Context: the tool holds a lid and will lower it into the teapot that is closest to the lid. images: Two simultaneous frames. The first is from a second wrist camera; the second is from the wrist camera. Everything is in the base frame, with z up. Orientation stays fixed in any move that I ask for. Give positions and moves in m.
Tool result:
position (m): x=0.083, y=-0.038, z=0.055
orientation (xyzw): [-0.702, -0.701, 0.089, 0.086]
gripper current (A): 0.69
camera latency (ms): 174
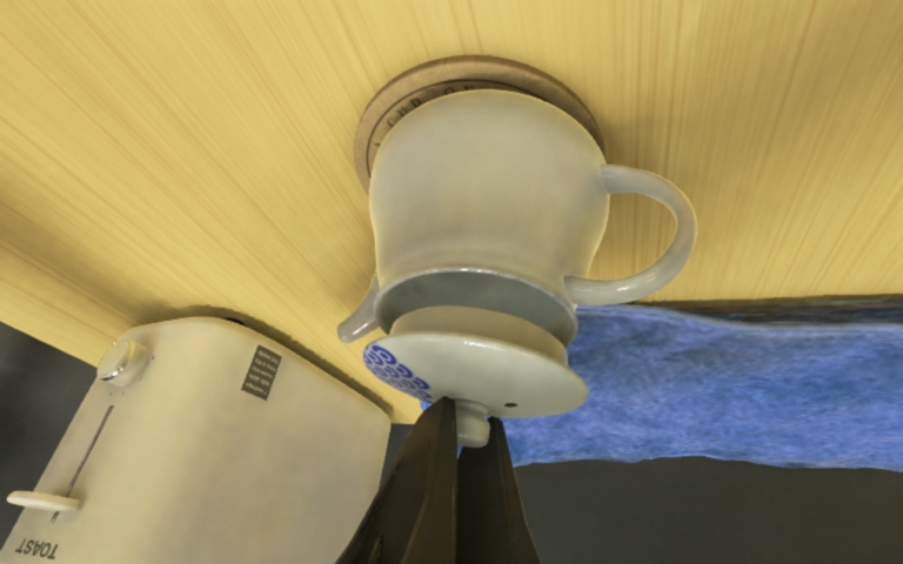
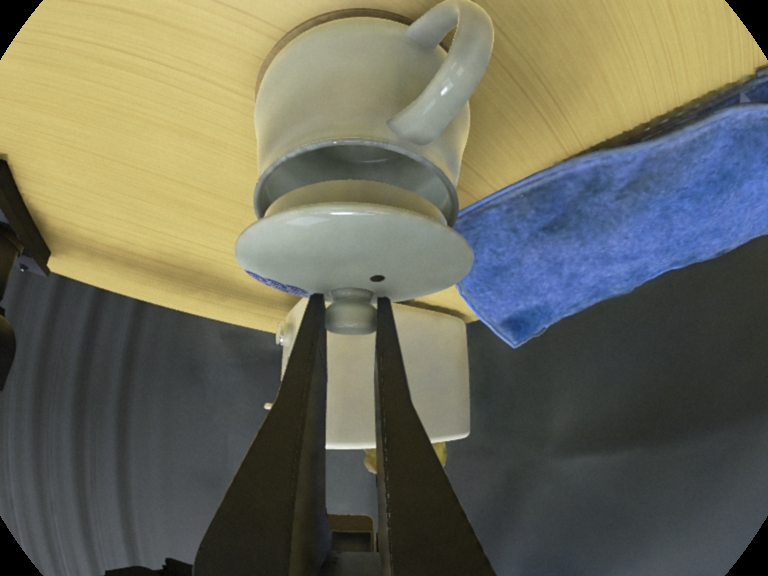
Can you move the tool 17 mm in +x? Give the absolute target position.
x=0.100, y=-0.038, z=0.055
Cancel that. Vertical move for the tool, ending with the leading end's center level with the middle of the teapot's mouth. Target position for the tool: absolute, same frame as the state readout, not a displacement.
x=0.083, y=-0.038, z=0.048
